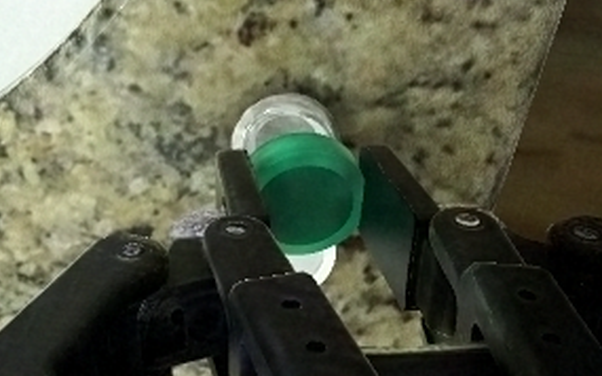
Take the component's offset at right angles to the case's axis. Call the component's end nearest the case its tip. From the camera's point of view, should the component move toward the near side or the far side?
Toward the far side.
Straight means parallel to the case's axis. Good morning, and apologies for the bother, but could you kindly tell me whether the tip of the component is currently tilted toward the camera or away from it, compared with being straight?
Toward
